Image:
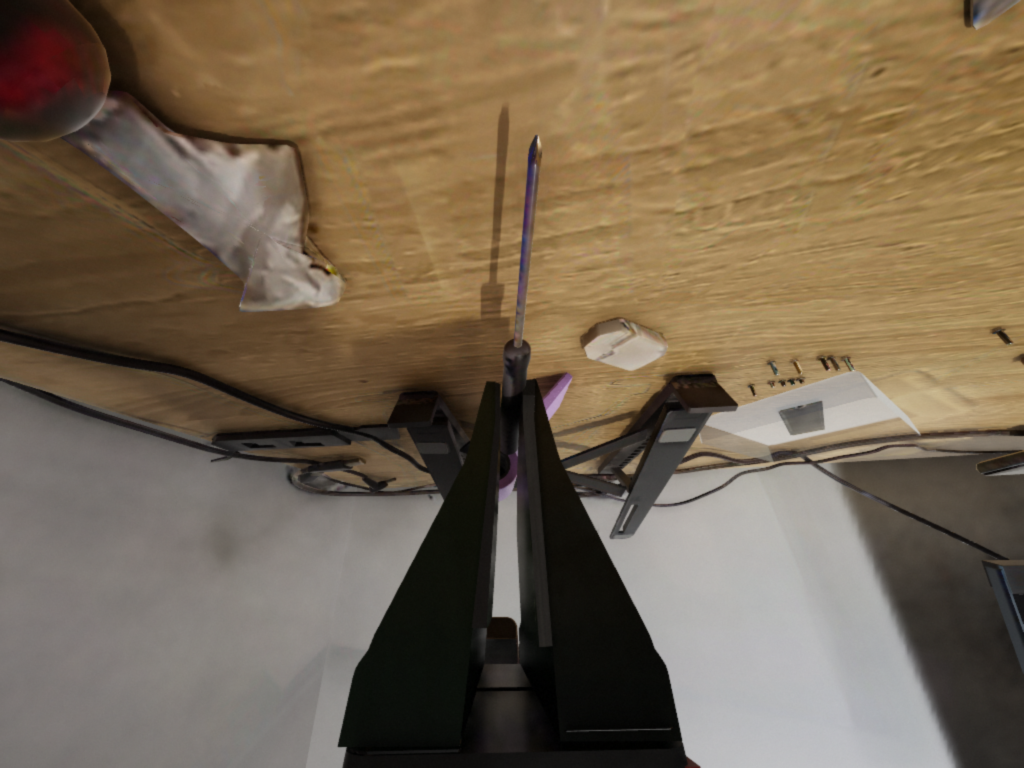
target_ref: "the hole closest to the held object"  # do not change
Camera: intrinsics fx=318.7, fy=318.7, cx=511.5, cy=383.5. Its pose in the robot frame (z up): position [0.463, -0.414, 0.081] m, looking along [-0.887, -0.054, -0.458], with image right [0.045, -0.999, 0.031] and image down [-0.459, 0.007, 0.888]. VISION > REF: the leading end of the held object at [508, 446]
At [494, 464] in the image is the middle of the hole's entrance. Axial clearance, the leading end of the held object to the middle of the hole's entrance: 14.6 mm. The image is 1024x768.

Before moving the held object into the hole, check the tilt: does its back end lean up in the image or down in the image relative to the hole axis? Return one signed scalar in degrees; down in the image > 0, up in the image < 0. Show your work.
Leading end at [508, 446]
50 mm back along its center line: [516, 364]
If it were straight, that would be at [514, 395]
The difference has a component of 32.9 px up in the image
At about 3.09 px/mm, that's 32.9 / 3.09 = 10.6 mm
Its back end leans asin(10.6 / 50) = 12° that way, so its leading end points down in the image
Answer: -12
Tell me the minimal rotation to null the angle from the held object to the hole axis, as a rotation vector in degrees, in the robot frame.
[0, -12, 1]
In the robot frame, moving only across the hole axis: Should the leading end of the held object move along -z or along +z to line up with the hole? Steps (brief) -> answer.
Move right ≈ -5.8 mm, along [0.00, -1.00, 0.03]
Move down in the image ≈ 3.8 mm, along [0.00, 0.03, 1.00]
z: -5.8 × 0.03 + 3.8 × 1.0 = 3.6 mm
Answer: +z
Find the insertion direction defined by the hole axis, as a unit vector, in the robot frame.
[-1.00, 0.00, 0.00]
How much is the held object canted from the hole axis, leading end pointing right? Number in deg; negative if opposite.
-1
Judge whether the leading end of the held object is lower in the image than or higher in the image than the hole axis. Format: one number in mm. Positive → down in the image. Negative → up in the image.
-3.8
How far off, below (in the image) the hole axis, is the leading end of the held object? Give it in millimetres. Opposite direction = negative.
-3.8
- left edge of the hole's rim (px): [480, 464]
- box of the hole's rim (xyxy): [481, 451, 507, 477]
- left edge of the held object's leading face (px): [498, 446]
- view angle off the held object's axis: 29°
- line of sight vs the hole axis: 13°
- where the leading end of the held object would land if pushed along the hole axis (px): [507, 456]
